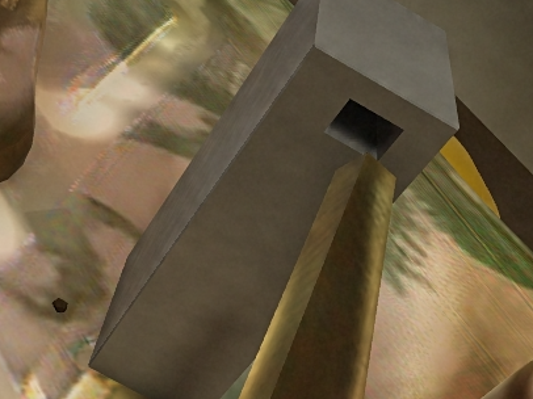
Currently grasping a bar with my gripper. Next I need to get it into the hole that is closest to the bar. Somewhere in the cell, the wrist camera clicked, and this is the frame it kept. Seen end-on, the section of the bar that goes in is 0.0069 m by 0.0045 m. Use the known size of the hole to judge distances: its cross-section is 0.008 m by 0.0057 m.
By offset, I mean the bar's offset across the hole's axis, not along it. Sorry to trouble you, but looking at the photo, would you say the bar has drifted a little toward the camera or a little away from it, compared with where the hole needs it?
toward
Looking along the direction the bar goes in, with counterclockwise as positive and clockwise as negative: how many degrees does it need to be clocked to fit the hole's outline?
16°
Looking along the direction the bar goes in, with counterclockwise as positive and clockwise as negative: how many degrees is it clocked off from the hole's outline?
-16°
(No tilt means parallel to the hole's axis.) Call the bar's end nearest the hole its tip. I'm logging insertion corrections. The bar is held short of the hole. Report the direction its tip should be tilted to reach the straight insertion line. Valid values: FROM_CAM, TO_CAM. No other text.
FROM_CAM
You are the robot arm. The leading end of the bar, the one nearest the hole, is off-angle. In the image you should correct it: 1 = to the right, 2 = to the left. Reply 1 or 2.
2
